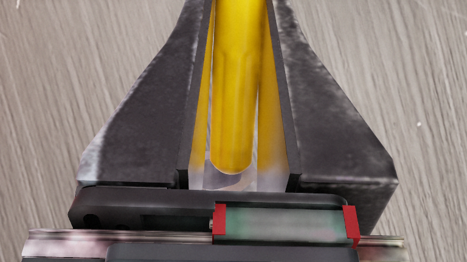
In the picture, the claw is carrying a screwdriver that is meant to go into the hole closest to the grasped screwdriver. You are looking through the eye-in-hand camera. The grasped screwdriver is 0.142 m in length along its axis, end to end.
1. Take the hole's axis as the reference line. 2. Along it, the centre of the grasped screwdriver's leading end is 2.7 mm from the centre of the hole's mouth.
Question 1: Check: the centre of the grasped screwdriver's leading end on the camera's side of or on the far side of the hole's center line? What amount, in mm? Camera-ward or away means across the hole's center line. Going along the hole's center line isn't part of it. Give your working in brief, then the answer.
Leading end at (230, 171), hole at (215, 172)
Gap along the axis ≈ 2.7 mm
Pushed straight in, it lands at (230, 177)
Its miss has a component of 5.2 px towards the camera
Scale that way ≈ 1.48 px/mm
Offset = 5.2 / 1.48 = 3.5 mm
Final answer: 3.5 mm to the camera's side
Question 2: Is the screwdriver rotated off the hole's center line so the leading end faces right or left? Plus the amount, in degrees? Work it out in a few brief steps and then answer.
Leading end at (230, 171)
50 mm back along its center line: (237, 42)
If it were straight, that would be at (227, 45)
The difference has a component of 10.4 px right
At about 3.01 px/mm, that's 10.4 / 3.01 = 3.5 mm
Its back end leans asin(3.5 / 50) = 4° that way, so its leading end points left
Final answer: 4° left
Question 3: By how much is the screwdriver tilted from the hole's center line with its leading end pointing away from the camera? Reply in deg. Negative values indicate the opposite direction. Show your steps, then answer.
Leading end at (230, 171)
50 mm back along its center line: (237, 42)
If it were straight, that would be at (227, 45)
The difference has a component of 3.3 px away from the camera
At about 1.01 px/mm, that's 3.3 / 1.01 = 3.3 mm
Its back end leans asin(3.3 / 50) = 4° that way, so its leading end points towards the camera
Final answer: -4
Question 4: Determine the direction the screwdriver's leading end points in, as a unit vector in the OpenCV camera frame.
[-0.05, 0.90, 0.43]
